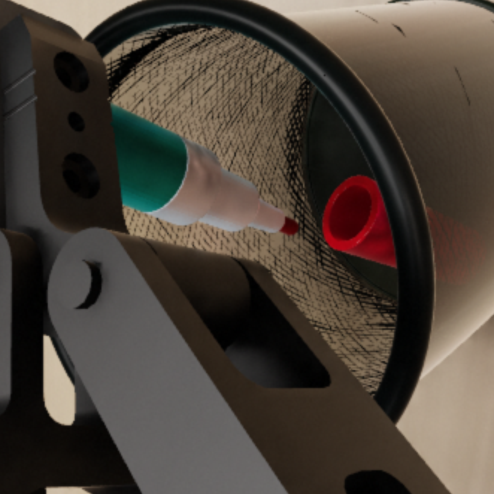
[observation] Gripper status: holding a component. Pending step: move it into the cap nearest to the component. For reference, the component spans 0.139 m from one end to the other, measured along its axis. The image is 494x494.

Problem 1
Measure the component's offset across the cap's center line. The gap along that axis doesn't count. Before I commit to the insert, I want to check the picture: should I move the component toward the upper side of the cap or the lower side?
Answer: Move it toward the upper side in the picture.

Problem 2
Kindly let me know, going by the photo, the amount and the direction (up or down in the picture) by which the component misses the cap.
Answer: Down, 7.5 mm
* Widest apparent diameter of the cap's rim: 59 px
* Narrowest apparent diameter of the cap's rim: 38 px

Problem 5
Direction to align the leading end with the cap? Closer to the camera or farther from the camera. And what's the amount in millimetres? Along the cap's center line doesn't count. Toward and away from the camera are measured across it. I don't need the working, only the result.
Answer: 9.8 mm closer

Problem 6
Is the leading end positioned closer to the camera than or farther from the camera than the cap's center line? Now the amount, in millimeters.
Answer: 9.8 mm farther
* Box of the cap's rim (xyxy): [328, 184, 370, 240]
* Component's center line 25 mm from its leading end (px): (222, 199)
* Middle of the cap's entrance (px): (349, 212)

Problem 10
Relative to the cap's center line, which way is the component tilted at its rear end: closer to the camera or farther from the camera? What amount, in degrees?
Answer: 11° closer

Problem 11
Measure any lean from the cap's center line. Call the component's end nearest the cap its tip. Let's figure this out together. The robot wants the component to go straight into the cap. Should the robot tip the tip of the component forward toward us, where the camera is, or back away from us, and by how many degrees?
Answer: Forward toward us, 11 degrees.
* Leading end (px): (294, 229)
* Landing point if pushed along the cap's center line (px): (308, 234)
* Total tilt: 11°
